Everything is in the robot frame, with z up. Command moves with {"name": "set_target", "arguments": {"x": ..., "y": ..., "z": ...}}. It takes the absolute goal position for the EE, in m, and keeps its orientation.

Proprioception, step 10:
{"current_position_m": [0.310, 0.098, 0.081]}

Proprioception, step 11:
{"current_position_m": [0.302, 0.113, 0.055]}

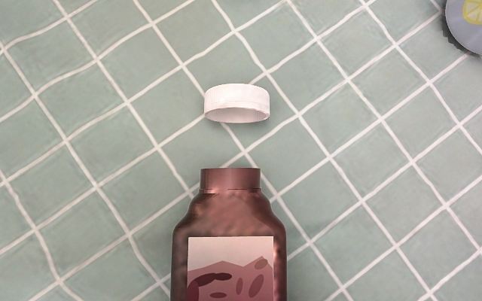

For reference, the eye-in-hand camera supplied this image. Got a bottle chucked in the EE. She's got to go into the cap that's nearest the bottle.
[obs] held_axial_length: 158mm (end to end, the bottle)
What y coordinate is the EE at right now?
0.113 m
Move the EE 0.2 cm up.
{"name": "set_target", "arguments": {"x": 0.302, "y": 0.113, "z": 0.057}}
